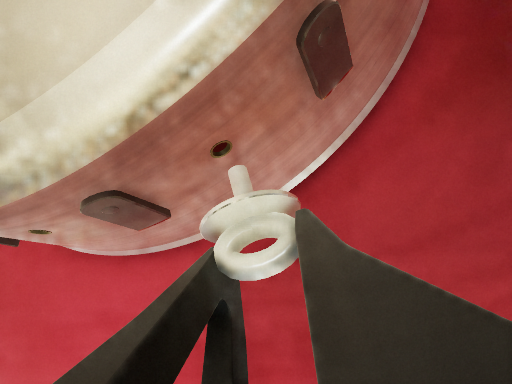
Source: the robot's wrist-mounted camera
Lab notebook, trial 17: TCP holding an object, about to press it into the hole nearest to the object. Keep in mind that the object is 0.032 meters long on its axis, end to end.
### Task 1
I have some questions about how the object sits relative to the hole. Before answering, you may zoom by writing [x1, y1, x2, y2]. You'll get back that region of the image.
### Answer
[120, 50, 350, 280]
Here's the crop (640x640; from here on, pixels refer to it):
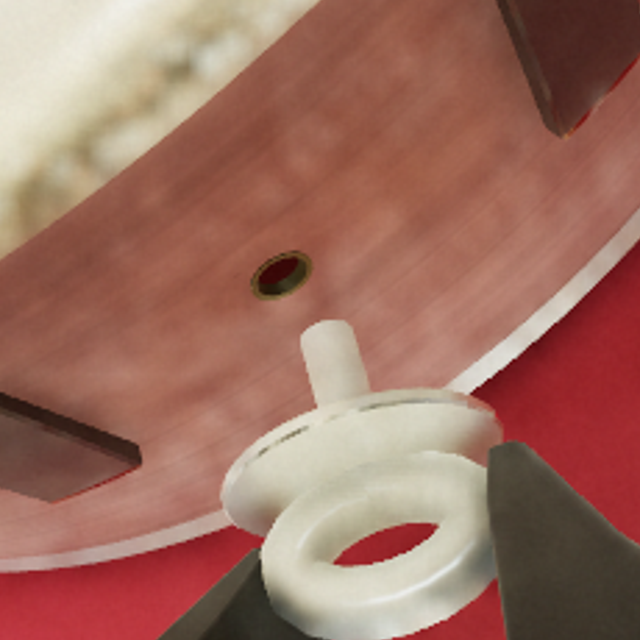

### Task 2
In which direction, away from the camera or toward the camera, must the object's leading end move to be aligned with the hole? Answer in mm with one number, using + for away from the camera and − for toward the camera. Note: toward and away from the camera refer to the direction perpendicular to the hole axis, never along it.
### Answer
8

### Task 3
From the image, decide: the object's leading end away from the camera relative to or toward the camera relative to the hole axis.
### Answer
Toward

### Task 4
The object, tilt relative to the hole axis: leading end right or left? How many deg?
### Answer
Right, 12 degrees

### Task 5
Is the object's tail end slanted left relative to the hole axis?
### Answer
Yes
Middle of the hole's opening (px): (282, 277)
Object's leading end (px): (326, 336)
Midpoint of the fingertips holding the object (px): (404, 545)
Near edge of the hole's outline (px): (274, 264)
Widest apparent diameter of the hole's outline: 53 px
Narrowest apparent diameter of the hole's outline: 30 px
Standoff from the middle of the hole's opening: 14 mm
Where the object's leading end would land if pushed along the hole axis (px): (268, 237)
